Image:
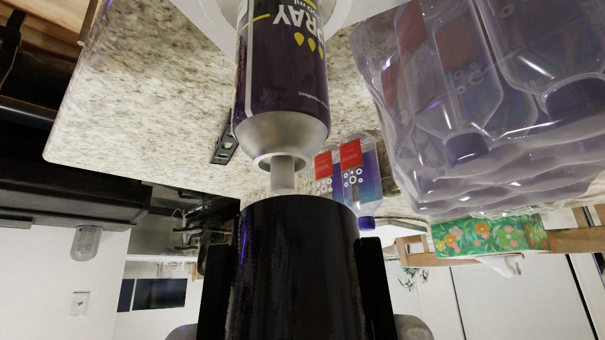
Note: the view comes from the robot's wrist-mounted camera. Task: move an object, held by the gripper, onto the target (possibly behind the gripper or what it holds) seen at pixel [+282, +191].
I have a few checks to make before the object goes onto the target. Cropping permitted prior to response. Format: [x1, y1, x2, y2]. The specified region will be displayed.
[200, 120, 420, 340]
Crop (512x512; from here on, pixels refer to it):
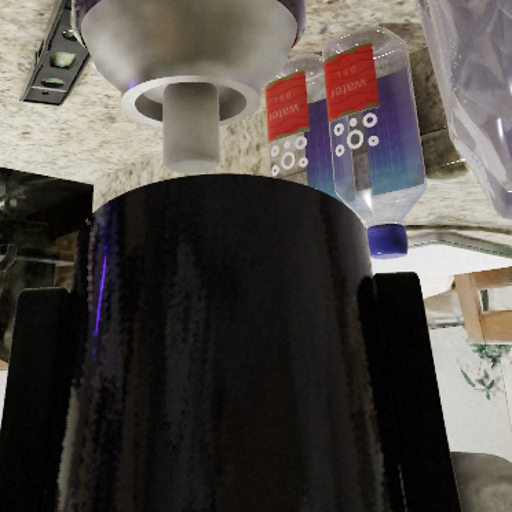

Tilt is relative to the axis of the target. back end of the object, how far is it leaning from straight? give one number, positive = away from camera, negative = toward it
-18°

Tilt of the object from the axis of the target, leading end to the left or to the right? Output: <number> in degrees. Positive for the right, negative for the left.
1

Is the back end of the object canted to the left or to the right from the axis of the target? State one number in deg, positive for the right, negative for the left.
-1

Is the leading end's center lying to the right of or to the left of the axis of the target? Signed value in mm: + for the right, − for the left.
5.7

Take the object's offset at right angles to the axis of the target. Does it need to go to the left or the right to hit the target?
left

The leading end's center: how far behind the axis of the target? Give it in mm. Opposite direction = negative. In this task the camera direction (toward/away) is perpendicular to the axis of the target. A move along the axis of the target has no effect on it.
-11.7

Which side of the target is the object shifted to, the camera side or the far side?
The camera side, 11.7 mm.

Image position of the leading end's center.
[222, 253]

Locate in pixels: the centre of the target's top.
[191, 167]

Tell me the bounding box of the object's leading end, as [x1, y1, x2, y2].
[77, 172, 367, 312]

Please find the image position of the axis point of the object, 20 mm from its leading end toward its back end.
[224, 364]

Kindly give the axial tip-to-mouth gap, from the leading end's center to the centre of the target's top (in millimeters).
20.2 mm

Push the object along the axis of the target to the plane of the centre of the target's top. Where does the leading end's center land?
[219, 148]

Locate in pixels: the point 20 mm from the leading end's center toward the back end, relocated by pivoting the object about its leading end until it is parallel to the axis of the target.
[226, 371]

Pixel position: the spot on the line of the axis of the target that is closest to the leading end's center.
[193, 265]

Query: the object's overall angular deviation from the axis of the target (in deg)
18°
